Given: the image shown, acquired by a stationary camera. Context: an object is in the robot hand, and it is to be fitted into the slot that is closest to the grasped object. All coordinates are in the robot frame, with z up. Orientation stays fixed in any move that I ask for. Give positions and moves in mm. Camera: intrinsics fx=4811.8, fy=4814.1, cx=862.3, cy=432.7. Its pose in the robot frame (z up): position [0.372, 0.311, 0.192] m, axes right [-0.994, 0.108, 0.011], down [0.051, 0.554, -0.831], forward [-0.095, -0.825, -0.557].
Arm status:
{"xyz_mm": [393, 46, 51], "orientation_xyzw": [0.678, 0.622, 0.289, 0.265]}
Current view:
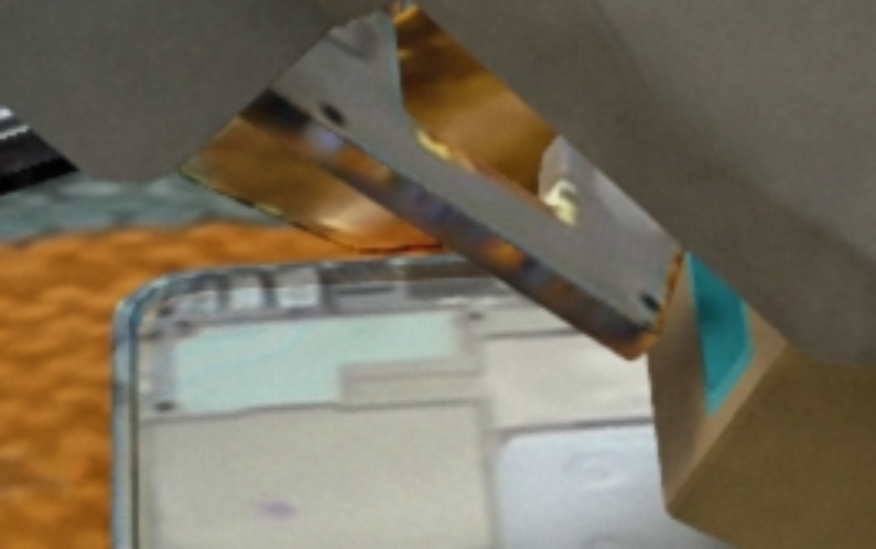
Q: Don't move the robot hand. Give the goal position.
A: [393, 46, 51]
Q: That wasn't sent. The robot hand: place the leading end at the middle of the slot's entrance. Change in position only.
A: [-3, -3, -2]
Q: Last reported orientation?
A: [0.678, 0.622, 0.289, 0.265]
